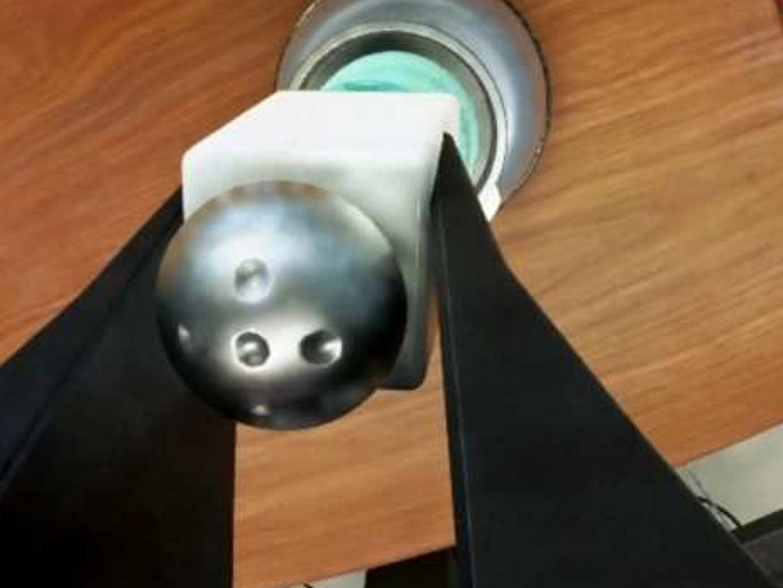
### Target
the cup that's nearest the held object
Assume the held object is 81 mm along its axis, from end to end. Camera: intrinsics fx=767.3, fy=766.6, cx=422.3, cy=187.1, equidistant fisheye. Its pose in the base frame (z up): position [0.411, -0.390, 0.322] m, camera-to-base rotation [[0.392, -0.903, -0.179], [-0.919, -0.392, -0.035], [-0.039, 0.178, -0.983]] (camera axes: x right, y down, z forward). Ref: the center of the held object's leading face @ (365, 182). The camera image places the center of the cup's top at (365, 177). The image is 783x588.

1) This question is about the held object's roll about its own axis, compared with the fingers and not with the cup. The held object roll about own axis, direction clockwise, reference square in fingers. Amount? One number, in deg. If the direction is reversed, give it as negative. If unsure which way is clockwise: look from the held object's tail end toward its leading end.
8

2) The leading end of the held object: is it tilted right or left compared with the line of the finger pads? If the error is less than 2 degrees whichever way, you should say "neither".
neither

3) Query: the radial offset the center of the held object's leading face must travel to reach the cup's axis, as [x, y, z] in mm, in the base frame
[0.0, 0.4, 0.0]

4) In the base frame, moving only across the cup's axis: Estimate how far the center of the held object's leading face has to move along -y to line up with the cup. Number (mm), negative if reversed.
-0.4

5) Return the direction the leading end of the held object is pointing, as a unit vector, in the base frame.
[0.02, -0.01, -1.00]

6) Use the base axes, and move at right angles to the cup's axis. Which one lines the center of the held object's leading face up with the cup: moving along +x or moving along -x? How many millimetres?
0.0 mm

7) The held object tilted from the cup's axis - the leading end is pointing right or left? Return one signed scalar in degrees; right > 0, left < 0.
1

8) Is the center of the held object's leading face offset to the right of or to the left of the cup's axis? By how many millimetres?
Right, 0.4 mm

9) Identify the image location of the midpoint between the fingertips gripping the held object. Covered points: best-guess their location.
(322, 160)

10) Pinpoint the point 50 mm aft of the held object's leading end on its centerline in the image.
(315, 255)

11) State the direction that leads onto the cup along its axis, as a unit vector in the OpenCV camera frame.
[0.04, -0.18, 0.98]

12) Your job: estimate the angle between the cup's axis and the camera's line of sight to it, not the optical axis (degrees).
12 degrees

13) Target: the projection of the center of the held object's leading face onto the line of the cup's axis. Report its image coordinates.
(363, 182)

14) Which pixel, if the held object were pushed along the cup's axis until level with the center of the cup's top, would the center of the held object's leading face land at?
(367, 178)

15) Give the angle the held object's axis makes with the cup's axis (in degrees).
1 degree
